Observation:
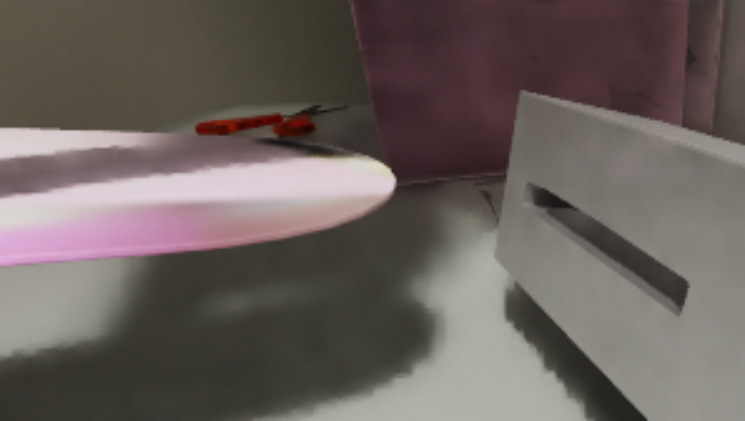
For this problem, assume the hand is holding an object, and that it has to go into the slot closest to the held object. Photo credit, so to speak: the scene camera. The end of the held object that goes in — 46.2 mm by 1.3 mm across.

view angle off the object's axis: 79°

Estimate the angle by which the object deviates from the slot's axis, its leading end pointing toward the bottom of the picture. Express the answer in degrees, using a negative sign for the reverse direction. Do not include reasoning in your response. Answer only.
-7

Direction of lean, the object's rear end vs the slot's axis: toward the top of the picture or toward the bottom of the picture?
down

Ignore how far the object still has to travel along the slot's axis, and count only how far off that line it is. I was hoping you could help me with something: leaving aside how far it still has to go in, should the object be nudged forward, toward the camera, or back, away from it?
forward

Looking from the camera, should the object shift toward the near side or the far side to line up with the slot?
Near side
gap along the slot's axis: 27 mm

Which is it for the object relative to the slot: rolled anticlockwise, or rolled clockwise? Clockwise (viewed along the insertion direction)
clockwise
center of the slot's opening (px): x=586, y=232
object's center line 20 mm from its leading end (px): x=236, y=176
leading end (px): x=392, y=174

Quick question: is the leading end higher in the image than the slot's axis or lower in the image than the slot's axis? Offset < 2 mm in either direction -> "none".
higher

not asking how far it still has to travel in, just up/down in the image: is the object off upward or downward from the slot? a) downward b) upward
b
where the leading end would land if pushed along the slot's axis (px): x=540, y=188
